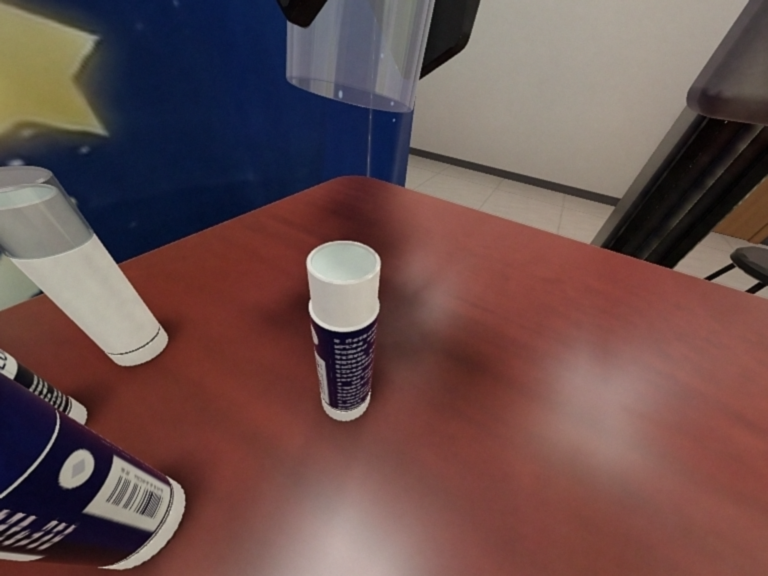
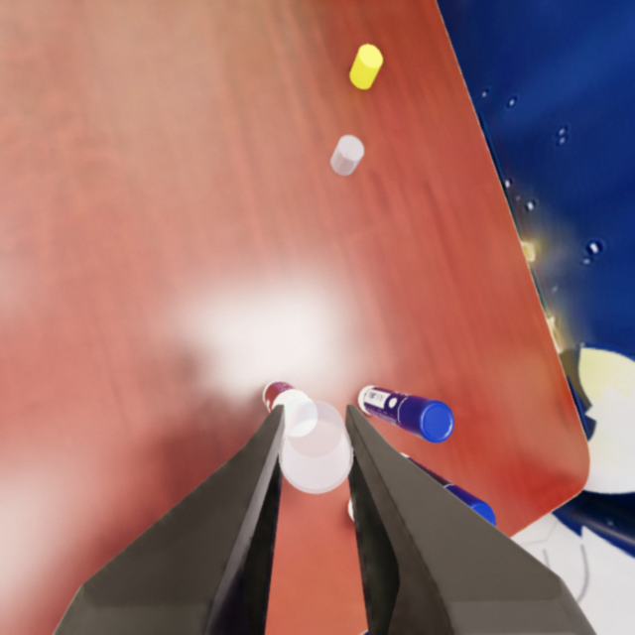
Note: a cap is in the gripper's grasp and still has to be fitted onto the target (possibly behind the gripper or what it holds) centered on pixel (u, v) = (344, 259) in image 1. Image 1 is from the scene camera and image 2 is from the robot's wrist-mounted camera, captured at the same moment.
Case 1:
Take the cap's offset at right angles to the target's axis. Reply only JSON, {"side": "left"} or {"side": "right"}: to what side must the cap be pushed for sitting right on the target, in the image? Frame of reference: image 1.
{"side": "left"}
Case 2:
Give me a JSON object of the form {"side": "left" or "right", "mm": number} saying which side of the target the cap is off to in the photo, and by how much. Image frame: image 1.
{"side": "right", "mm": 2}
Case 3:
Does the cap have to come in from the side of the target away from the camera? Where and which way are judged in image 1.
No
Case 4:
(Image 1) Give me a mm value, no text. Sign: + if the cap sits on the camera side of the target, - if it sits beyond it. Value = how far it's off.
1
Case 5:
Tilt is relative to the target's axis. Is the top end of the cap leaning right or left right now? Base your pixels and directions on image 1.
Right
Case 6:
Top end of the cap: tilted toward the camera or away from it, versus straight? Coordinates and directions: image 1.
Away
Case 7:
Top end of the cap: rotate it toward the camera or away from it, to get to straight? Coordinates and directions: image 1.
Toward
